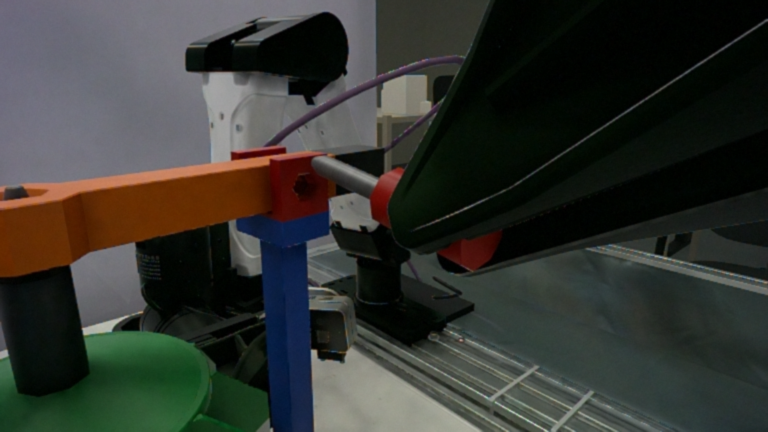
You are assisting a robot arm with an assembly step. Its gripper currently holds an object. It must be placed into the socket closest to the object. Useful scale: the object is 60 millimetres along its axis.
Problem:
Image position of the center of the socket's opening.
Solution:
(305, 186)
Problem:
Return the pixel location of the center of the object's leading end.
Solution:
(315, 161)
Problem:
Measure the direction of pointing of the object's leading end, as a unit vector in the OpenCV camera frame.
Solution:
[-0.67, -0.34, 0.66]
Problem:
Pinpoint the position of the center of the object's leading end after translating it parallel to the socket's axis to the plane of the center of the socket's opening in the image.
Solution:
(307, 160)
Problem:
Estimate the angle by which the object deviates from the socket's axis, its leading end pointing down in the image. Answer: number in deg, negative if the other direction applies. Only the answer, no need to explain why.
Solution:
-9
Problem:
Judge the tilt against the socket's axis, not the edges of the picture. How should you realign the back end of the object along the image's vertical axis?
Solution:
Tilt it up
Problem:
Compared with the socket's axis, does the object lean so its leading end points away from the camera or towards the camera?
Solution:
Away
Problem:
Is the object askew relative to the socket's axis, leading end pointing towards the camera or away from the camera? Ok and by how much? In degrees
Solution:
2° away
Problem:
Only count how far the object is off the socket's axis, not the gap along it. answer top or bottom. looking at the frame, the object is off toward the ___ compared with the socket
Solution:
top
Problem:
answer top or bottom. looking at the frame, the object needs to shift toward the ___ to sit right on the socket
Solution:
bottom
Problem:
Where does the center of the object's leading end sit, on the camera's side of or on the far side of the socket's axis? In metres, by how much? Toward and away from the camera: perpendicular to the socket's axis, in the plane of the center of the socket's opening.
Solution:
0.0013 m to the camera's side
